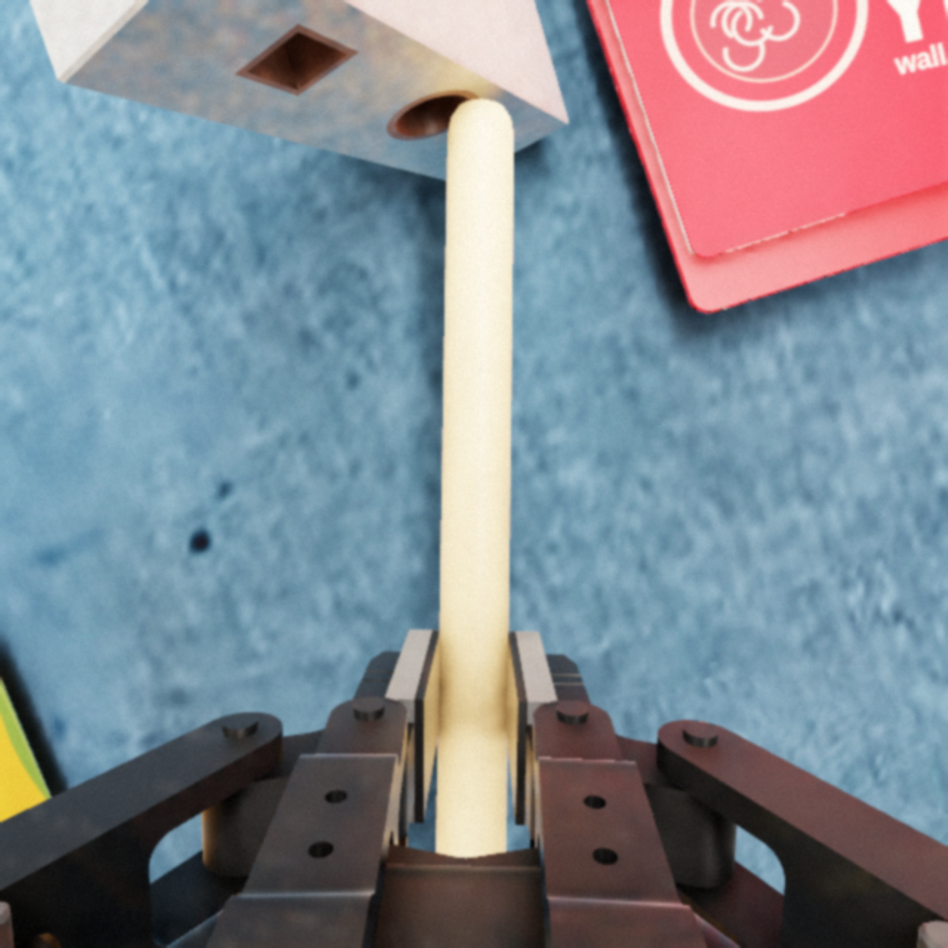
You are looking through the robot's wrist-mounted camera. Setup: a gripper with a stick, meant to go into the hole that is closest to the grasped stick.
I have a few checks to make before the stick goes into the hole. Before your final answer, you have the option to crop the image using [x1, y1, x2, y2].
[250, 10, 670, 430]
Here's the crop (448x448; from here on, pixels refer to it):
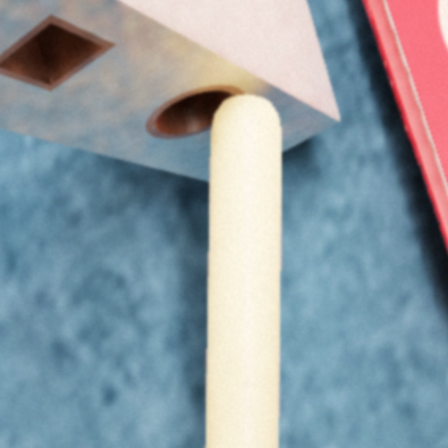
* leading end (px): [246, 99]
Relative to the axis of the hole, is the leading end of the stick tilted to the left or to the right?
right
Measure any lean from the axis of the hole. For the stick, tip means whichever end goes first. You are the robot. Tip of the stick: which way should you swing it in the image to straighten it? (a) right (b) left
b
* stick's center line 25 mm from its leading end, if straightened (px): [286, 232]
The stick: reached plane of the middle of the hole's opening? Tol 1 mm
yes
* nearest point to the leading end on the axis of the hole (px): [196, 117]
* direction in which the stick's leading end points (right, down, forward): [0.01, -0.99, -0.11]
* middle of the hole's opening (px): [195, 113]
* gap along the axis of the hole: 0.8 mm
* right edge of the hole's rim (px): [235, 98]
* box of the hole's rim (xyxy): [155, 90, 235, 134]
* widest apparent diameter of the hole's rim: 84 px
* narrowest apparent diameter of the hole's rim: 35 px
